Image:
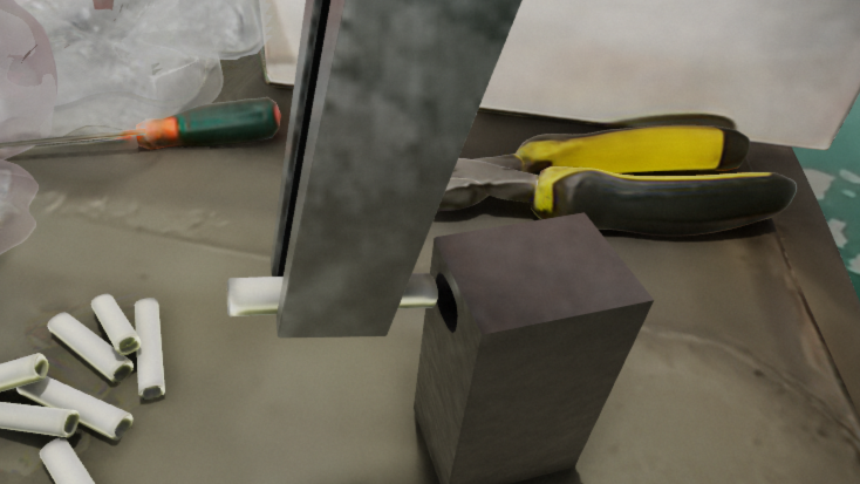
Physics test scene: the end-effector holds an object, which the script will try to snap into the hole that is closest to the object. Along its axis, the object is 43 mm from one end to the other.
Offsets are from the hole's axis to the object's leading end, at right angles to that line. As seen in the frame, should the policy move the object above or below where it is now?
Below
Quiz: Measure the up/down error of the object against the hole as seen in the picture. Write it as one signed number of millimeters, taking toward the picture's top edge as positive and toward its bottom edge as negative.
+3.1 mm
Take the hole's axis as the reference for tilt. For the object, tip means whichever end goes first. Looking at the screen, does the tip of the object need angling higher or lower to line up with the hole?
Higher
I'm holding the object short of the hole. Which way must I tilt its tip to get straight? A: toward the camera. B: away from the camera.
A
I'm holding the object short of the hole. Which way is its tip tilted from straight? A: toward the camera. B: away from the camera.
B
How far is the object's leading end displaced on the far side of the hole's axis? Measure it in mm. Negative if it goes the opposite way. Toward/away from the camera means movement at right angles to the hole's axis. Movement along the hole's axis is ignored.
-2.9
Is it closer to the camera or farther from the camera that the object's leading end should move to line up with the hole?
Farther
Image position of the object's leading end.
[432, 289]
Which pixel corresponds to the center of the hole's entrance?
[445, 302]
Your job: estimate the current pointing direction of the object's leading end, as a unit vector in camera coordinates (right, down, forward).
[0.96, -0.01, 0.27]
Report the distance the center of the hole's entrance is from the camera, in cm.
13.9 cm
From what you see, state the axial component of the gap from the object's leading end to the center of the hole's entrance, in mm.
3.4 mm
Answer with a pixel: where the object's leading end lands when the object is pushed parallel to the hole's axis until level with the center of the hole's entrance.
[447, 287]
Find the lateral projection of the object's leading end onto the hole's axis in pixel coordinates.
[431, 305]
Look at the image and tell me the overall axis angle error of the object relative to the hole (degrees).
9°
